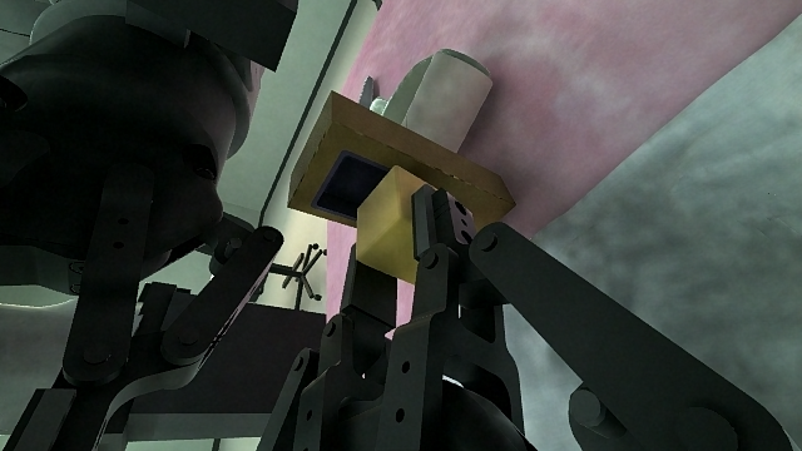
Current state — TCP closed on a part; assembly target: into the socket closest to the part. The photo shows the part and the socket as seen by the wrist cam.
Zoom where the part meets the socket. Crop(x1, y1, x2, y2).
crop(290, 70, 540, 320)
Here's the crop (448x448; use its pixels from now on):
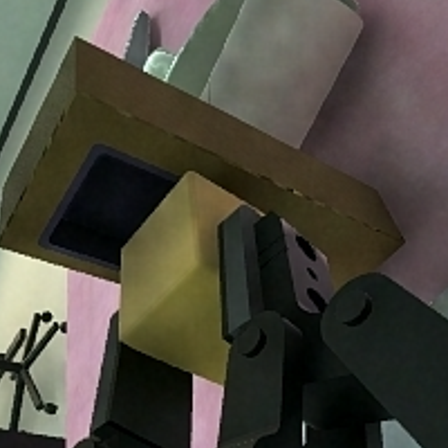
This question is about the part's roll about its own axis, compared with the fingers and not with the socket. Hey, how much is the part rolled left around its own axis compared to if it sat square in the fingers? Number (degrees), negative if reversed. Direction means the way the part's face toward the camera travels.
7
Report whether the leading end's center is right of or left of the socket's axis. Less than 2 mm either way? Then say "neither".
Right
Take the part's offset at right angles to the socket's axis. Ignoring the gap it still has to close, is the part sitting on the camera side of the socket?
No
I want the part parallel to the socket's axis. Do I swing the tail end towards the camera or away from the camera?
Away
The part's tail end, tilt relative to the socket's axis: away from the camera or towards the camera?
Towards
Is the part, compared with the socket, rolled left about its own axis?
No
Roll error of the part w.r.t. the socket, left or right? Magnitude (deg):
4° right
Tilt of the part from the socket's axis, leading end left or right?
Right
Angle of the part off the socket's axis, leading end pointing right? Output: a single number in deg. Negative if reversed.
5
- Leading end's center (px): x=203, y=237
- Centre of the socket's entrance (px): x=130, y=221
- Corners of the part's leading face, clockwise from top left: x=188, y=165, x=288, y=226, x=215, y=296, x=119, y=249
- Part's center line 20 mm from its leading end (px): x=208, y=291
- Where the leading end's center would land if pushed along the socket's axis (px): x=200, y=222
